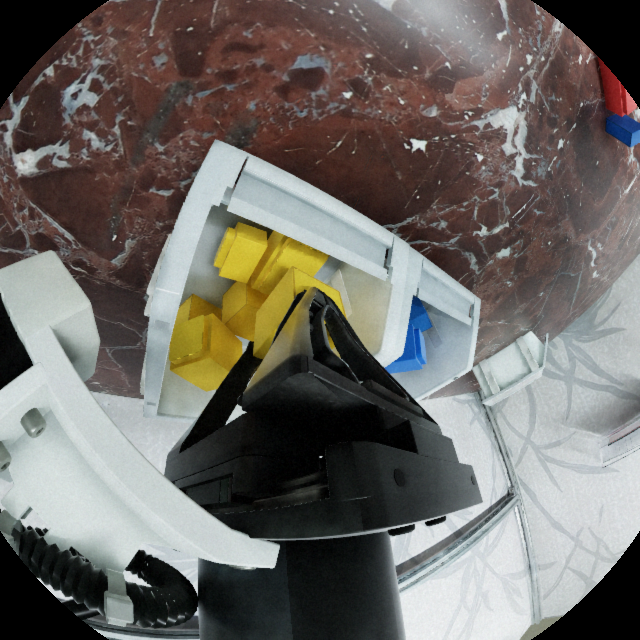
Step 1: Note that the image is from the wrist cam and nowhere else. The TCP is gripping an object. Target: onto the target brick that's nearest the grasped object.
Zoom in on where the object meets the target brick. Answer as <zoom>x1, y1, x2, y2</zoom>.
<zoom>230, 200, 380, 350</zoom>
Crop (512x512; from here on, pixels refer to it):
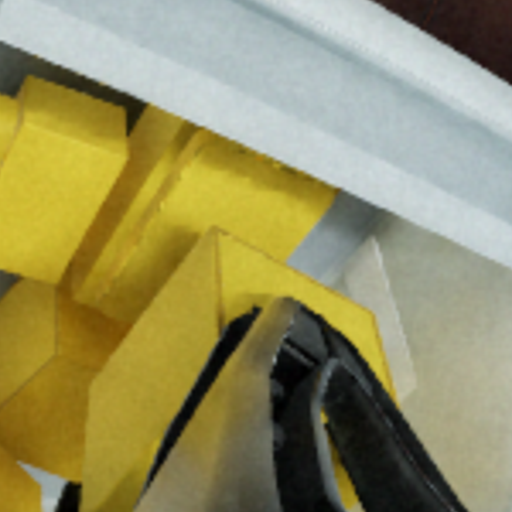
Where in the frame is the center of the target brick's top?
(212, 254)
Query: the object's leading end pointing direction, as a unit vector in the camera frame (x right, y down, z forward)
[-0.11, -0.70, 0.71]
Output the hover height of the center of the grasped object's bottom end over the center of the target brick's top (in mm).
17 mm
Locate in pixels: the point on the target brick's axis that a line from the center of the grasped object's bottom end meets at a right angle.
(224, 326)
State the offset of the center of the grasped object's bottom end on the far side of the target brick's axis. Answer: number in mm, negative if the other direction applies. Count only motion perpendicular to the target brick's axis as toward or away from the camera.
+6
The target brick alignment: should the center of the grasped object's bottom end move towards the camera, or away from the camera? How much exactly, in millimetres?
Towards, 6 mm
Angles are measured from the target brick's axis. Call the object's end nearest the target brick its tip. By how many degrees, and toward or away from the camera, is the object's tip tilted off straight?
9.0 degrees, away from the camera.
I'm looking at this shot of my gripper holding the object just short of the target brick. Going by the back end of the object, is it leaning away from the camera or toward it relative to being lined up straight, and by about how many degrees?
Toward the camera, 9.0°
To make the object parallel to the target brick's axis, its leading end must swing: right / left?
Left
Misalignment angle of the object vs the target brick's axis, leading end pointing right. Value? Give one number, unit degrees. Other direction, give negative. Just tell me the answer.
+4.0
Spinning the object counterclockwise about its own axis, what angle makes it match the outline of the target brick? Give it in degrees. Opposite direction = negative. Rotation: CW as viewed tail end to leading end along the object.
+4.4
